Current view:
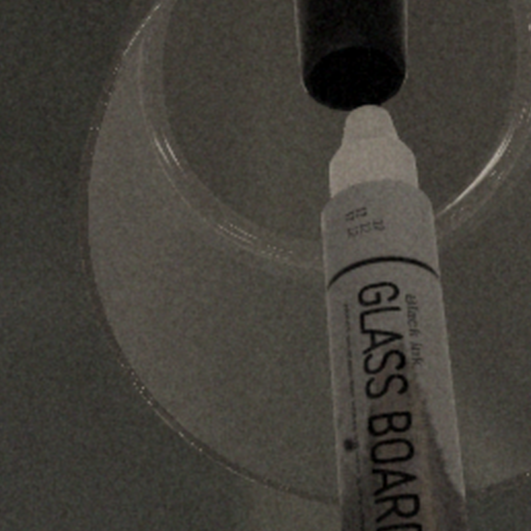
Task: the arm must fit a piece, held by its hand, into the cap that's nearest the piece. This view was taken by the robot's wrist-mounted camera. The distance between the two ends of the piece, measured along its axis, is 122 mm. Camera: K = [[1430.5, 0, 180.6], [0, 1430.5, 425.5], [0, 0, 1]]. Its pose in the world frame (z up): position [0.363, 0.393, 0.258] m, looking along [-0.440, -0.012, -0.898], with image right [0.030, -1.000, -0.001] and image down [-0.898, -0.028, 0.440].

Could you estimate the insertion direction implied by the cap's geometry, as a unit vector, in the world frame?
[0.58, 0.01, -0.81]

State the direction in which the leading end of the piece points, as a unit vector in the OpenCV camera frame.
[0.00, -0.87, 0.50]

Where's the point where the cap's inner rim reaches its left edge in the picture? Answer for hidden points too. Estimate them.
[310, 81]

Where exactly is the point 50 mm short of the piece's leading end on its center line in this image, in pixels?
[390, 369]

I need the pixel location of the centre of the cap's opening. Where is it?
[354, 77]

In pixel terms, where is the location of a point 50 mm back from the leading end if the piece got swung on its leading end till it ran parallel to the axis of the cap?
[383, 374]

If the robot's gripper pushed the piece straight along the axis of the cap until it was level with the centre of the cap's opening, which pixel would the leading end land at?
[364, 73]

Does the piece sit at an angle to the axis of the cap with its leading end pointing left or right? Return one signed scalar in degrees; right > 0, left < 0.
-1

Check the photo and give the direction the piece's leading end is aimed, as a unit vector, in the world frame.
[0.56, 0.02, -0.83]

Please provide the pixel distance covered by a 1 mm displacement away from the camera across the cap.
4.5

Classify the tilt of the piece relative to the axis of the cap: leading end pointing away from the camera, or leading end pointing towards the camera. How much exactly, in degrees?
Away, 1 degree

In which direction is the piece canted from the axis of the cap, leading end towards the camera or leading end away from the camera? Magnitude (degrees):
Away, 1 degree

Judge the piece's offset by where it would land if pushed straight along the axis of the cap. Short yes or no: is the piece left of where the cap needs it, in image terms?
No

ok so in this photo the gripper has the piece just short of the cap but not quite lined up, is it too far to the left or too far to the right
too far to the right

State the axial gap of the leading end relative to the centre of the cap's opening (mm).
2.6 mm

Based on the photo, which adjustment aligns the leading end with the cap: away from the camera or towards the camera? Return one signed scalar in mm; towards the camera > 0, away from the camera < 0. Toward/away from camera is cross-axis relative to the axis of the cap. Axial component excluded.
-0.6

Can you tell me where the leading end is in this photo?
[365, 87]
